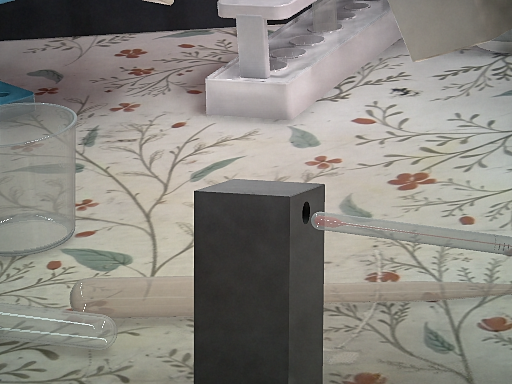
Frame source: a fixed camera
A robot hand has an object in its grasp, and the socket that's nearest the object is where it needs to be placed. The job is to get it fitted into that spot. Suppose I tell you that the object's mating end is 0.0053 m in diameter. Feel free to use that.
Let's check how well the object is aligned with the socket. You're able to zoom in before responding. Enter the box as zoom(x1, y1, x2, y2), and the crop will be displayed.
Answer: zoom(250, 150, 430, 330)
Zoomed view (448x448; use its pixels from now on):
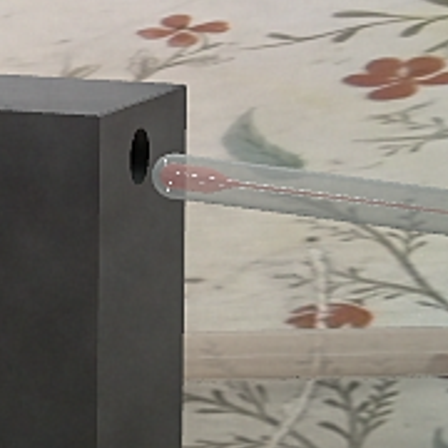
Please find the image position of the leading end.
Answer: (153, 173)
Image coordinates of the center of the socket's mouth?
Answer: (139, 156)
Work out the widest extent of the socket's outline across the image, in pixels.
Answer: 58
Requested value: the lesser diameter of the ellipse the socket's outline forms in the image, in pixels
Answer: 19
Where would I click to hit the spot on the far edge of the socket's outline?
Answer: (149, 157)
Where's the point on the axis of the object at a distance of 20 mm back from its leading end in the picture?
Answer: (317, 195)
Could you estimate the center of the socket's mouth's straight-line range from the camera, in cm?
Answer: 53.5 cm
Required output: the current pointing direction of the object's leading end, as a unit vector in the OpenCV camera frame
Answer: [-0.94, -0.12, 0.32]
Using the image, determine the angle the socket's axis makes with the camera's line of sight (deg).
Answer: 71
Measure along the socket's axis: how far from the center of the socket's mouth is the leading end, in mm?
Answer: 3.4 mm
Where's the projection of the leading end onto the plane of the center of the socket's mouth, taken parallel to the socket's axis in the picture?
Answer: (125, 171)
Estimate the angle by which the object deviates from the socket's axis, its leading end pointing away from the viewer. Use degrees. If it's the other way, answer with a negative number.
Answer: -2
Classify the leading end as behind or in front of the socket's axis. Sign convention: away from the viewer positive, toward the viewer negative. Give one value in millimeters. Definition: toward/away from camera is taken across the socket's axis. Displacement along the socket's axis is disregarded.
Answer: -4.7
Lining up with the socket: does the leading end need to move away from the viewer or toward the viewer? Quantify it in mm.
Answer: 4.7 mm away
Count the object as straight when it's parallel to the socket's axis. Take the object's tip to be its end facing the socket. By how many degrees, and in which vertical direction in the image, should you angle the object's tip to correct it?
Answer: 4° down
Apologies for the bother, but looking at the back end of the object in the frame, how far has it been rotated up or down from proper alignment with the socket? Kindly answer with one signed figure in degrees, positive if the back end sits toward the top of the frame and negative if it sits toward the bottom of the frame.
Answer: -4°
